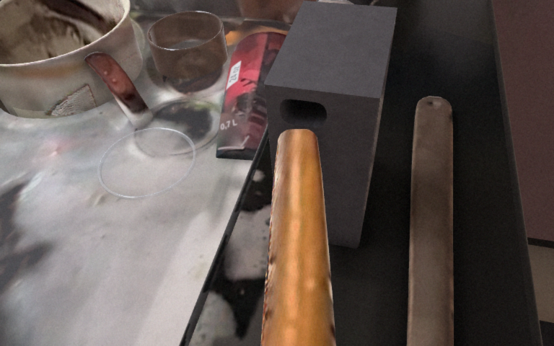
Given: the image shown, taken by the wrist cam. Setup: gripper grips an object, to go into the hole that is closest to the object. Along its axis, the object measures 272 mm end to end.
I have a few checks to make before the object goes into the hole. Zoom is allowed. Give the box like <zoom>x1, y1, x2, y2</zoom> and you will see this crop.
<zoom>130, 70, 360, 300</zoom>
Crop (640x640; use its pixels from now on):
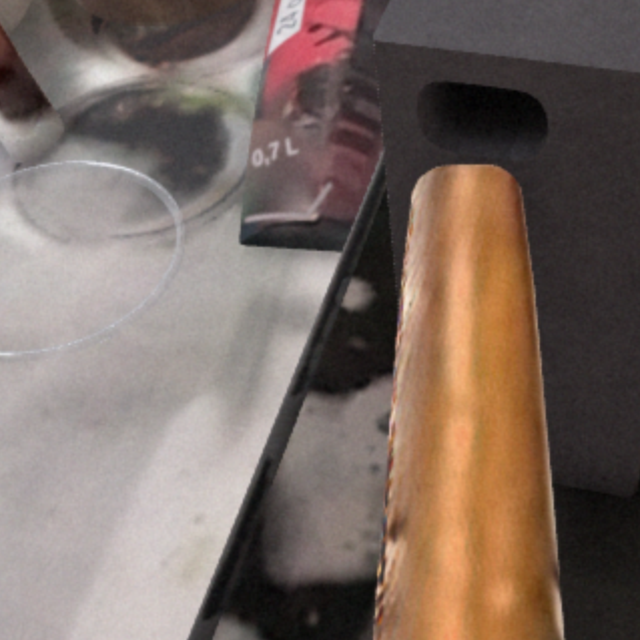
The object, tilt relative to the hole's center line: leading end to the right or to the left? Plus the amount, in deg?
14° left
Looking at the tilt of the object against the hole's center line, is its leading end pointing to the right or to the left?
left
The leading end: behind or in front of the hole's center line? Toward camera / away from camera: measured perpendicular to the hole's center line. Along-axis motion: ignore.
in front
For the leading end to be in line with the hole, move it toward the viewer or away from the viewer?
away
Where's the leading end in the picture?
[467, 190]
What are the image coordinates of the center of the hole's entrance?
[481, 121]
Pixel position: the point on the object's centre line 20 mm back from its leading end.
[468, 349]
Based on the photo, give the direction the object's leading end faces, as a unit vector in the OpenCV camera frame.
[0.03, -0.77, 0.64]
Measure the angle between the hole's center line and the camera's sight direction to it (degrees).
42
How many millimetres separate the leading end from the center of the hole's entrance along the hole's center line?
14.1 mm
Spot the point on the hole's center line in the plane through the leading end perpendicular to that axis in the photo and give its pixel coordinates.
[450, 209]
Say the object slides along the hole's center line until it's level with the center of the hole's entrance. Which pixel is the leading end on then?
[497, 102]
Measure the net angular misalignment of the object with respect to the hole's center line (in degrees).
14
